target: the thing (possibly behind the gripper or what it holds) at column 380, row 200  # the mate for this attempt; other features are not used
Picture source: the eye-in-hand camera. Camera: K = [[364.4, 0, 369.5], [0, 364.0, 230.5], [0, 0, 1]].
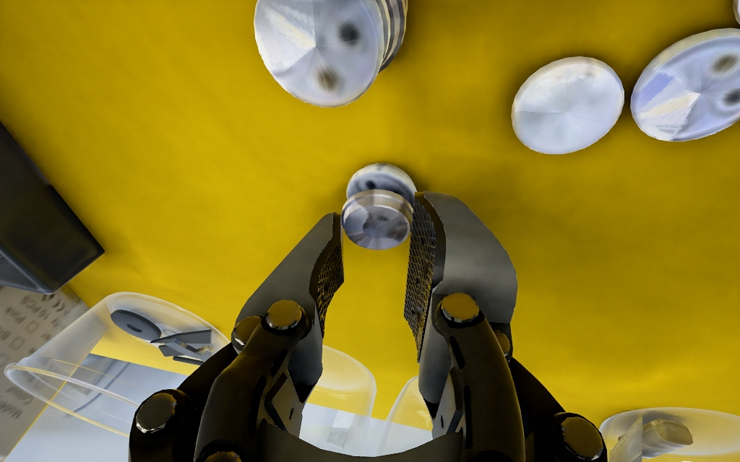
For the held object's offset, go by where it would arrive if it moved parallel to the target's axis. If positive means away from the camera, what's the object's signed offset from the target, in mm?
+3.9 mm
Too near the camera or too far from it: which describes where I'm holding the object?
Too far from it.
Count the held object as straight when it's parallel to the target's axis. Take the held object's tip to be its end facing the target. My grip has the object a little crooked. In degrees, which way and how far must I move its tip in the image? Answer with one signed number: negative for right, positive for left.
-11°
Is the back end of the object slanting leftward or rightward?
It slants rightward.
